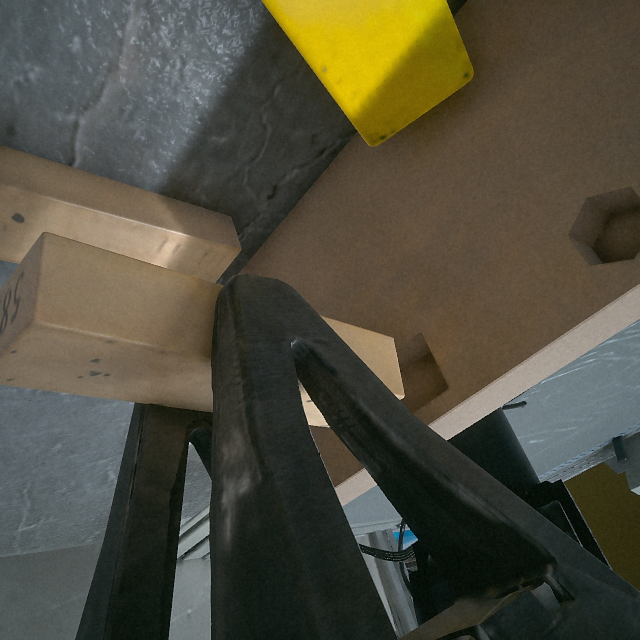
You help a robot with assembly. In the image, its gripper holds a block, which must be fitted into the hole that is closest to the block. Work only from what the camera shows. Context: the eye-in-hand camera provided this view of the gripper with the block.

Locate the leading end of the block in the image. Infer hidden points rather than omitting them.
(360, 384)
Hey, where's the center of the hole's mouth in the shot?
(397, 386)
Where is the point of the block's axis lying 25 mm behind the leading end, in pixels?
(276, 366)
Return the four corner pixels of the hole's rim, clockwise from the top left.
(353, 385), (421, 330), (449, 388), (375, 440)
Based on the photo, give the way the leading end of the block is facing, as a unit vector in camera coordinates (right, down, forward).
[0.73, 0.22, 0.64]
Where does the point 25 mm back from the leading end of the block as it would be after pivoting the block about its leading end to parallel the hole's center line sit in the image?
(275, 376)
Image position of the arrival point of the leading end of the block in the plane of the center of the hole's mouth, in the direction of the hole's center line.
(398, 387)
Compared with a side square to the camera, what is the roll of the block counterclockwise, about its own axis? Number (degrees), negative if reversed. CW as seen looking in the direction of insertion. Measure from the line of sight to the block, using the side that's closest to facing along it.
+27
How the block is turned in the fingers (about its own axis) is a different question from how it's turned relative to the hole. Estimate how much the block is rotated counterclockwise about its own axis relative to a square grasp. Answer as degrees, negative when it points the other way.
-10
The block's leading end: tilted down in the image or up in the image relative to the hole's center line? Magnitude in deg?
5° down
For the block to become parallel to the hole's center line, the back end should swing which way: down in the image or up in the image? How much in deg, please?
5° down
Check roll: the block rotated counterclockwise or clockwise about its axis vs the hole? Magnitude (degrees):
12° clockwise
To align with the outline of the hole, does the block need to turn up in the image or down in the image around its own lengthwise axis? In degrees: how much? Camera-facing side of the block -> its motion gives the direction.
12° up
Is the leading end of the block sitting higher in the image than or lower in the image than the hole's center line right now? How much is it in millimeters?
0 mm
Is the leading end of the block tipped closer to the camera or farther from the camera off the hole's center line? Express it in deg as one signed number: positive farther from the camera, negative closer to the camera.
0
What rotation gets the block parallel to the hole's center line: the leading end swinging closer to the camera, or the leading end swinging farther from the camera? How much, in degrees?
0°
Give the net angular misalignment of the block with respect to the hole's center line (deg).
5
